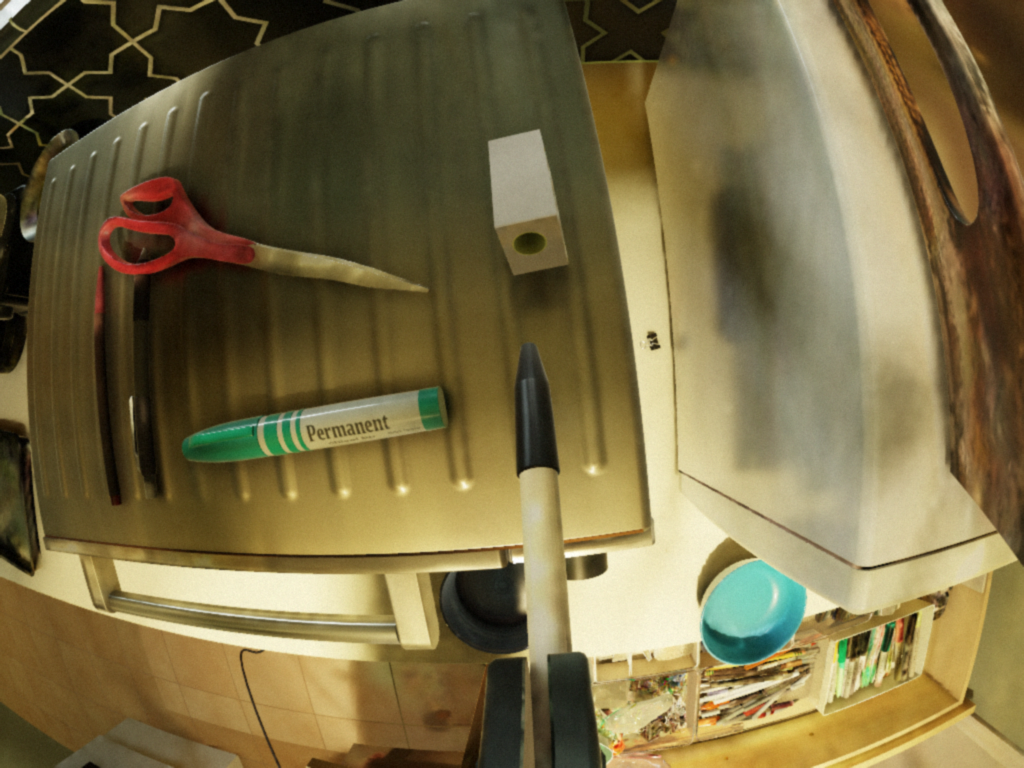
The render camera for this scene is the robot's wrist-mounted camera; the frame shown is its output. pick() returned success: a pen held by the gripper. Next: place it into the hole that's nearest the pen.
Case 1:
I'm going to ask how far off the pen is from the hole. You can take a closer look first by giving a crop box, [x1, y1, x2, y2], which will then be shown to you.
[360, 170, 690, 500]
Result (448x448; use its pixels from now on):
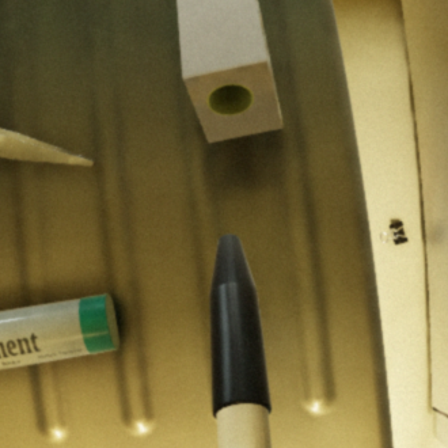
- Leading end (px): (228, 240)
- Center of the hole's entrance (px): (230, 100)
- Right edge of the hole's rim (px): (252, 97)
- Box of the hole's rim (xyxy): [208, 84, 252, 114]
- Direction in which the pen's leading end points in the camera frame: [-0.04, -0.83, 0.55]
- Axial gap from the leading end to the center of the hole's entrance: 38.7 mm
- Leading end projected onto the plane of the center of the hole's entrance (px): (212, 86)
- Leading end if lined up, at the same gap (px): (249, 251)
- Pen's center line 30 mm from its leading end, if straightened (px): (245, 399)

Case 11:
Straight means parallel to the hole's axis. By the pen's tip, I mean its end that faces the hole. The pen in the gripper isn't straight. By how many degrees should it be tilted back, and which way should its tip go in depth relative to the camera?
7°, tip toward the camera

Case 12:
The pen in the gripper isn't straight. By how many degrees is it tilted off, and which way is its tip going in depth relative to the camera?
7°, tip away from the camera

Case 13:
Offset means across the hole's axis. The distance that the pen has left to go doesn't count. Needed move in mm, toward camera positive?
-5.1 mm

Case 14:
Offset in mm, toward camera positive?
5.1 mm

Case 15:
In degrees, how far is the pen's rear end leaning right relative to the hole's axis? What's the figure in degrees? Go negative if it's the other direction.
-1
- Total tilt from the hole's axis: 7°
